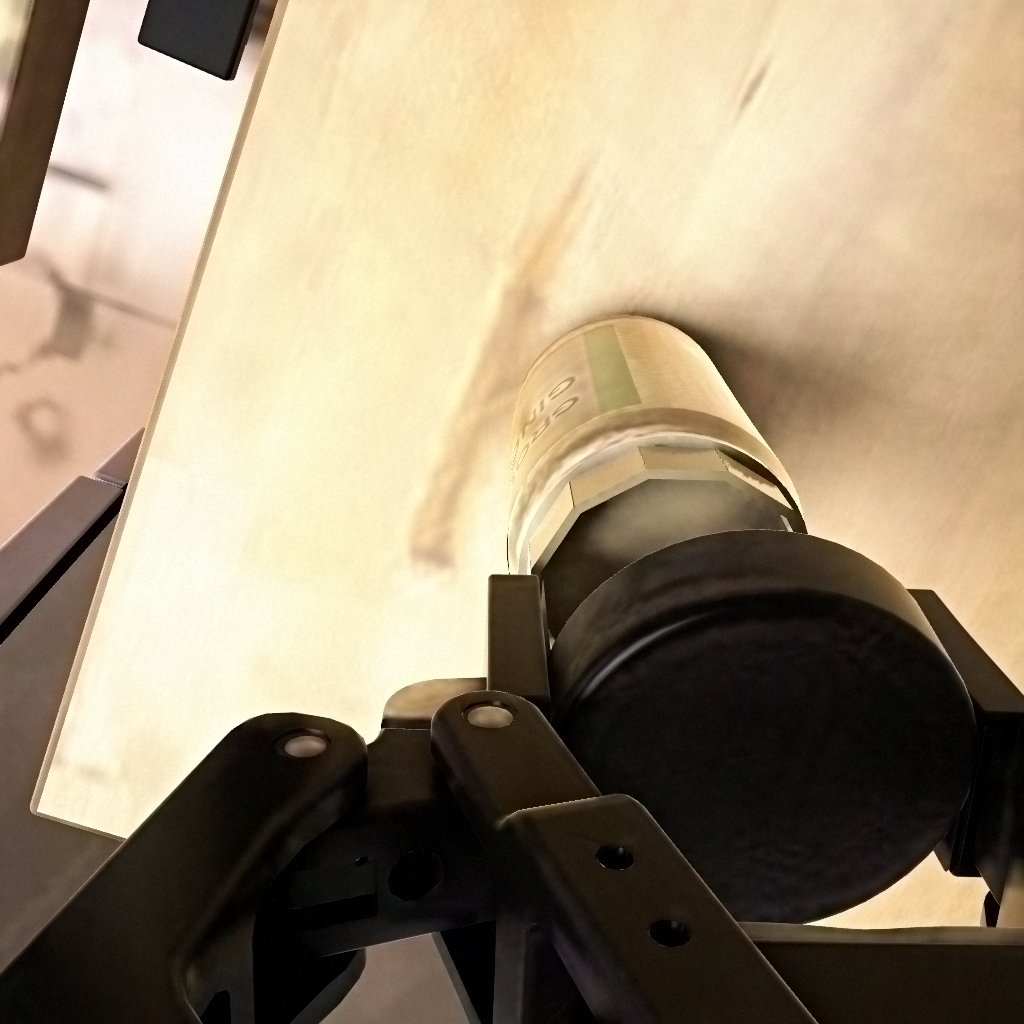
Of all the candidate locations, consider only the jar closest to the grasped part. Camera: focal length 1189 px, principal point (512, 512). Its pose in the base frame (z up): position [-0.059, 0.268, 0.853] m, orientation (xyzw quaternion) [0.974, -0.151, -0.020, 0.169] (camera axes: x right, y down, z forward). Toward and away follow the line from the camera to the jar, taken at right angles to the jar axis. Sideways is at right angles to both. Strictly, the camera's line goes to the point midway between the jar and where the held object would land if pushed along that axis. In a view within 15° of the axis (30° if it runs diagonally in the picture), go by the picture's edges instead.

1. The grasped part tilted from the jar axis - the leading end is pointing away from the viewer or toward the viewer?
toward
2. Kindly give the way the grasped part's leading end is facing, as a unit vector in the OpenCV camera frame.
[-0.01, -0.45, 0.89]
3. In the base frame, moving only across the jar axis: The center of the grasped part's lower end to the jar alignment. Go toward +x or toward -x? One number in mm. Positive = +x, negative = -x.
-4
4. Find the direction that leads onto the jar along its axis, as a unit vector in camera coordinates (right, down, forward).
[-0.01, -0.34, 0.94]
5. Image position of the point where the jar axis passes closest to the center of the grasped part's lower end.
(704, 696)
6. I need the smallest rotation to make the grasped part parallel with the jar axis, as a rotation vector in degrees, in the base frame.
[-7, 2, 0]
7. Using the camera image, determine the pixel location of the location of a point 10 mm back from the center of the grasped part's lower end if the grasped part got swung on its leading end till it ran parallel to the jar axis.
(752, 742)
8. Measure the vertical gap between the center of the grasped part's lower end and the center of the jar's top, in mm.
25 mm
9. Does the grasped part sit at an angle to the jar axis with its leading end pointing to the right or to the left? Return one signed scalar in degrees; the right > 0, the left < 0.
3
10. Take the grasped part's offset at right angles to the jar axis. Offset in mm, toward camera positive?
-2 mm
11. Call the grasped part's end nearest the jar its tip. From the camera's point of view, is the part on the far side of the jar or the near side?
The far side
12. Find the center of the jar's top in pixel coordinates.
(675, 610)
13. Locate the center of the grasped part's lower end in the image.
(736, 700)
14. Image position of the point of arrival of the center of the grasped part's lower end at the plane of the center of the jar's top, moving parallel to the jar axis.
(702, 613)
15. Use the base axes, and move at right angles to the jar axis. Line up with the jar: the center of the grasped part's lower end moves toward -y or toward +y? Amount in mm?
+y, 2 mm
